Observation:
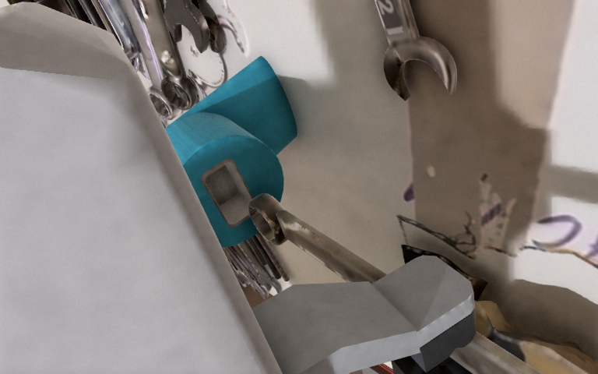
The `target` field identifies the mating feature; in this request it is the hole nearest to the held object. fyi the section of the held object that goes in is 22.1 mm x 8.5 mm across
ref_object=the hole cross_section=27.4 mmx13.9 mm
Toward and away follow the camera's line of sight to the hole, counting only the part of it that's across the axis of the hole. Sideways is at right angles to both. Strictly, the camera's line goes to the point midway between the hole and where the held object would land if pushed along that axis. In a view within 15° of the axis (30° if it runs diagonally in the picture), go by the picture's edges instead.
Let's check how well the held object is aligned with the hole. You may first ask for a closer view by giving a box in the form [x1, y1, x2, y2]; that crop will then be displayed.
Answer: [160, 124, 410, 374]
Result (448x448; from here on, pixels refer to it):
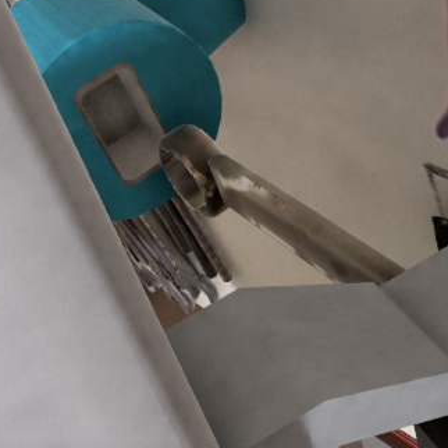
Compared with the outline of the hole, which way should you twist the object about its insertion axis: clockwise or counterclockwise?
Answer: Twist it counterclockwise.
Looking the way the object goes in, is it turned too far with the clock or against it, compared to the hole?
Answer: With it
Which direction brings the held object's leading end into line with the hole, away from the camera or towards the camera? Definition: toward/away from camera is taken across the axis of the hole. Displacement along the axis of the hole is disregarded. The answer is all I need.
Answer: Towards
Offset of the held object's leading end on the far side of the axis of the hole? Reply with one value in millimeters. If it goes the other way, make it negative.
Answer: 13.8
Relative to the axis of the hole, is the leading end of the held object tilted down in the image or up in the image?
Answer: Down
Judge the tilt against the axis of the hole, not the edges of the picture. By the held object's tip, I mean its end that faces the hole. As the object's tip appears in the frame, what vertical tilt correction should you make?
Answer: Tip tilted up
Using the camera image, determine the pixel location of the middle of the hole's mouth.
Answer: (127, 126)
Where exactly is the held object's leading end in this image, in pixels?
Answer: (173, 156)
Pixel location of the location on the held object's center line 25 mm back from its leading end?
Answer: (231, 193)
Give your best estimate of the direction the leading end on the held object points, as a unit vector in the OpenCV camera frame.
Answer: [-0.58, -0.28, 0.77]
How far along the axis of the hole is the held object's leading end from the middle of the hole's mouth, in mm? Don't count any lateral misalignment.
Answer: 2.3 mm
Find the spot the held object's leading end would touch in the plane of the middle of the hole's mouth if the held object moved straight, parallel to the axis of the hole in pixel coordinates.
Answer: (169, 152)
